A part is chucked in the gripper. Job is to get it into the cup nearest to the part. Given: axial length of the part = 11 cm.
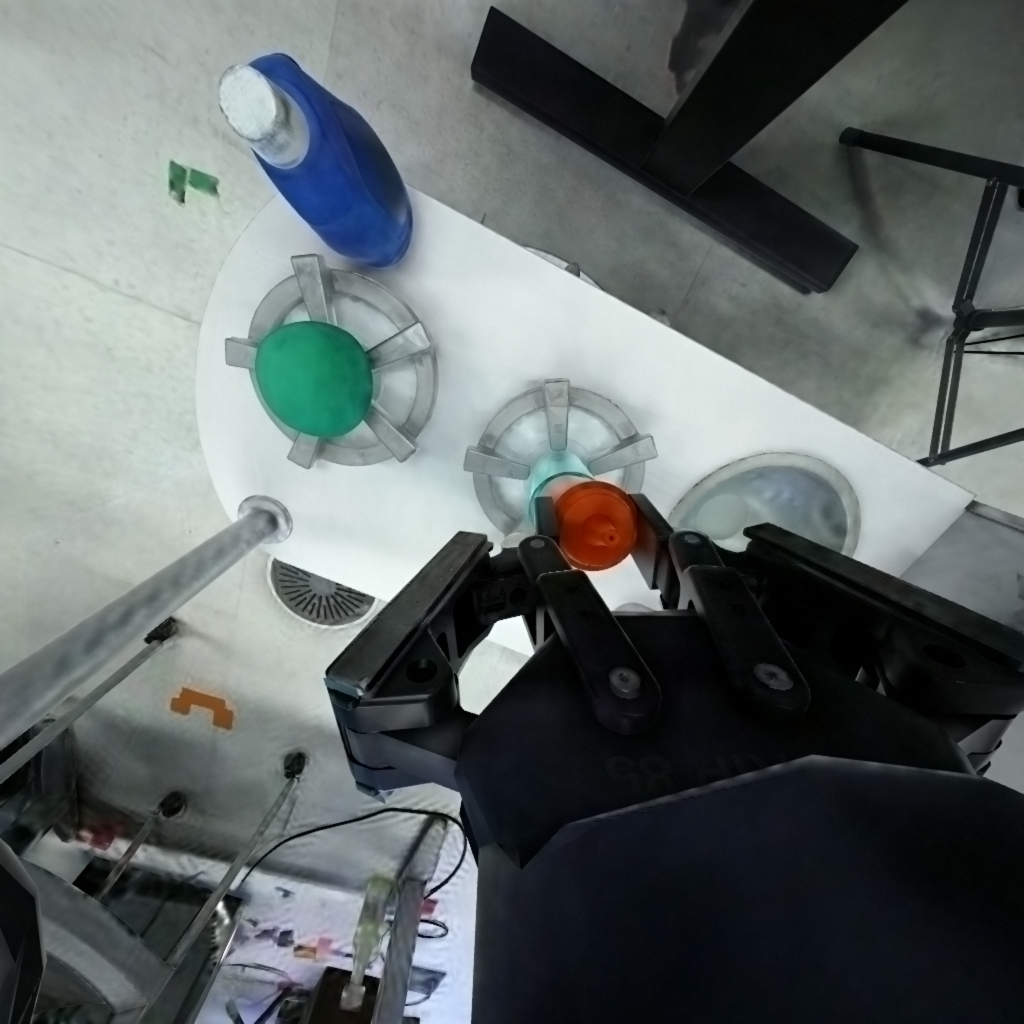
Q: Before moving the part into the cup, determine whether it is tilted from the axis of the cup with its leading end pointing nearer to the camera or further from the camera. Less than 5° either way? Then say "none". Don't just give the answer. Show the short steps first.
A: If it were straight, the part would be seen about 23° from end-on
It's seen about 10° from end-on
Its back end leans 23 - 10 = 13° nearer to the camera, so its leading end points further from the camera
=> Further
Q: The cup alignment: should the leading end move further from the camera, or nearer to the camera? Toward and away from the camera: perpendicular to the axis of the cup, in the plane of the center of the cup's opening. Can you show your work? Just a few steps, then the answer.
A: Leading end at x=567, y=504, cup at x=568, y=510
Gap along the axis ≈ 4.7 mm
Pushed straight in, it lands at x=566, y=501
Its miss has a component of 8.6 px nearer to the camera
Scale that way ≈ 1.53 px/mm
Offset = 8.6 / 1.53 = 5.6 mm
=> Further
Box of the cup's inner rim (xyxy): [531, 474, 606, 543]
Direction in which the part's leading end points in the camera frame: [0.04, -0.17, 0.98]
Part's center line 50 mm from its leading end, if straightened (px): x=578, y=544
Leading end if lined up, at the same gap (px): x=569, y=513
